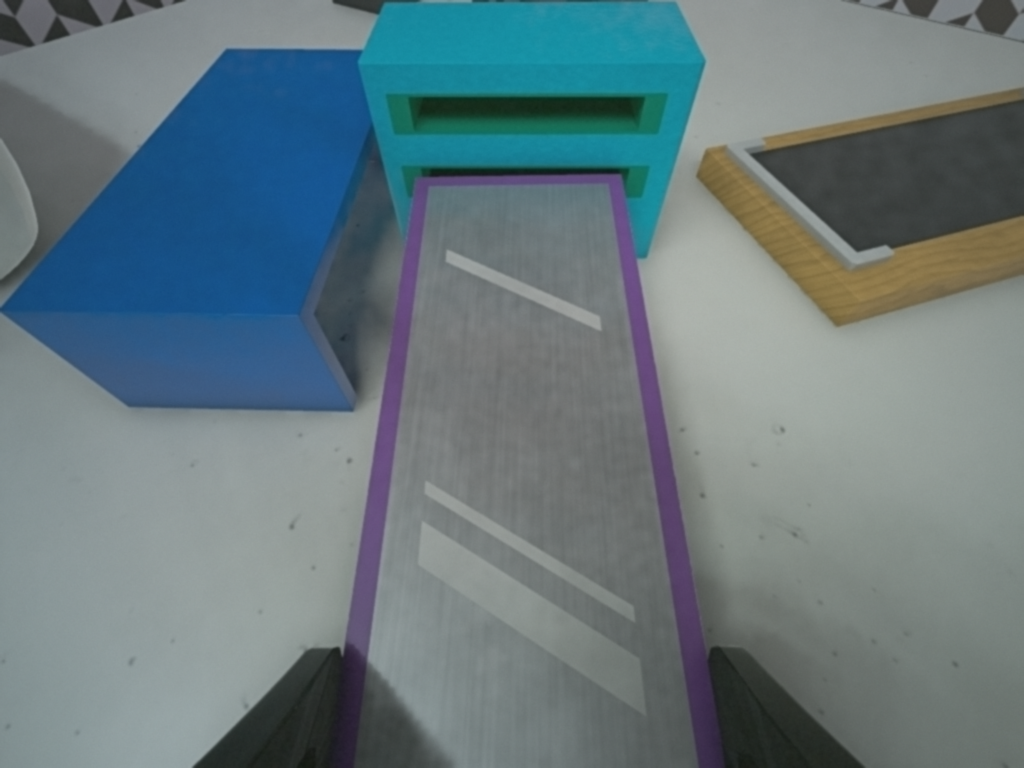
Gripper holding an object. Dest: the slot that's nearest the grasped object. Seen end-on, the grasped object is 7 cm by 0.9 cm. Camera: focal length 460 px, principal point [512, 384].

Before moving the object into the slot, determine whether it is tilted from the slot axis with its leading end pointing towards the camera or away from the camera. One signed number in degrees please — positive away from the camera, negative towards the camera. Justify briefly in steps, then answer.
If it were straight, the object would be seen about 33° from end-on
It's seen about 38° from end-on
Its rear end leans 38 - 33 = 5° away from the camera, so its leading end points towards the camera
So: -5

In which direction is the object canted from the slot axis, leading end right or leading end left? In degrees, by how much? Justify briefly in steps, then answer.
Leading end at [518, 186]
50 mm back along its center line: [519, 299]
If it were straight, that would be at [517, 289]
The difference has a component of 2.2 px right
At about 3.43 px/mm, that's 2.2 / 3.43 = 0.6 mm
Its rear end leans asin(0.6 / 50) = 1° that way, so its leading end points left
So: Left, 1°

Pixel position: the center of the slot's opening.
[524, 182]

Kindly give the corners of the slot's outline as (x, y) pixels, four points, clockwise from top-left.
[420, 168], [629, 168], [623, 195], [425, 195]

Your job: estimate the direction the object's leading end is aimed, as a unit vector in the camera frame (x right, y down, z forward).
[0.00, -0.88, 0.48]

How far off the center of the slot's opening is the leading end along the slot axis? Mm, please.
2.3 mm

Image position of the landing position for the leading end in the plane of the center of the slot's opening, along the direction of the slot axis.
[518, 182]
